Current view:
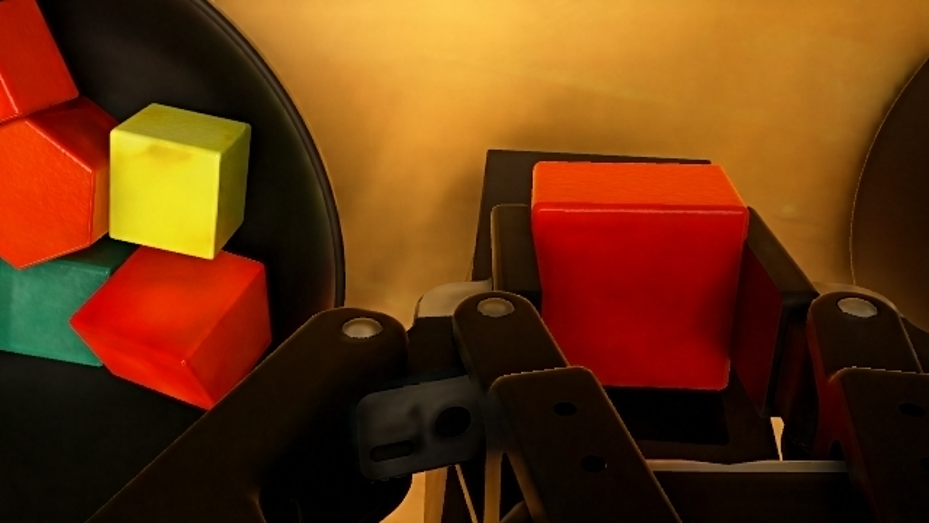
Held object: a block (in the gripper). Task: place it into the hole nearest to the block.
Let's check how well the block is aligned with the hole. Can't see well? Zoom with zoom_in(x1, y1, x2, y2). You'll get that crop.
zoom_in(420, 73, 870, 523)
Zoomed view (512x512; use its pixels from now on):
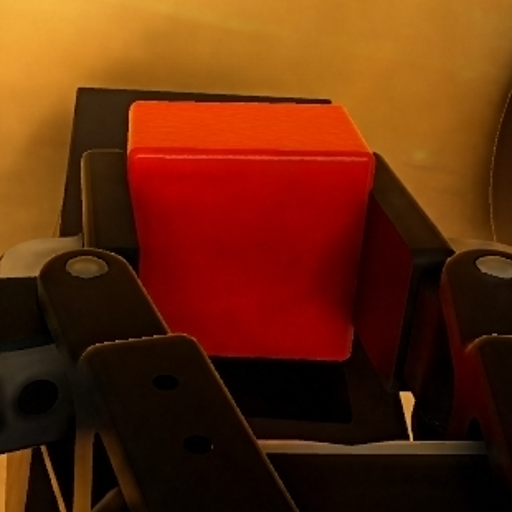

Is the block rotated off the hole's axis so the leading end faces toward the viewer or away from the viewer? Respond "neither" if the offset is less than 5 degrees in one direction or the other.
Toward

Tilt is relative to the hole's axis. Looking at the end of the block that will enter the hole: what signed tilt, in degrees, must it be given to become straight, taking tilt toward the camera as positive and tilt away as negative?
-16°

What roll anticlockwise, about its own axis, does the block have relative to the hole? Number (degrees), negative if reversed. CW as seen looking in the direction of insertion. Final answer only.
0

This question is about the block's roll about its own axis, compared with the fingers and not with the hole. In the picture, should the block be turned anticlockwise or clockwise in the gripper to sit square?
anticlockwise

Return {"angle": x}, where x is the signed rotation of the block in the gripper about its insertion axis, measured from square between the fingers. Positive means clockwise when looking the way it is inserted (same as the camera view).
{"angle": 4}

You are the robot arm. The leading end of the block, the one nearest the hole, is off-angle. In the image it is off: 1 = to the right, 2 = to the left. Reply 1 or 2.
1

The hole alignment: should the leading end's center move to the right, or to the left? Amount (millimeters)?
Left, 0.6 mm

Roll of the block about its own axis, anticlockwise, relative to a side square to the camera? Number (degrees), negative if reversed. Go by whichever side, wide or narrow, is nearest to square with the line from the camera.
6
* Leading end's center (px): (229, 320)
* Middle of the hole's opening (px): (221, 346)
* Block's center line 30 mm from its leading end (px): (241, 156)
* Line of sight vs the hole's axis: 43 degrees
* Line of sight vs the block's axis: 61 degrees
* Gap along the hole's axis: 6.8 mm
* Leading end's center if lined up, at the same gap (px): (226, 319)
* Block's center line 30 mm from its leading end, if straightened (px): (253, 183)
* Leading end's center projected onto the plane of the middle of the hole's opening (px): (225, 347)
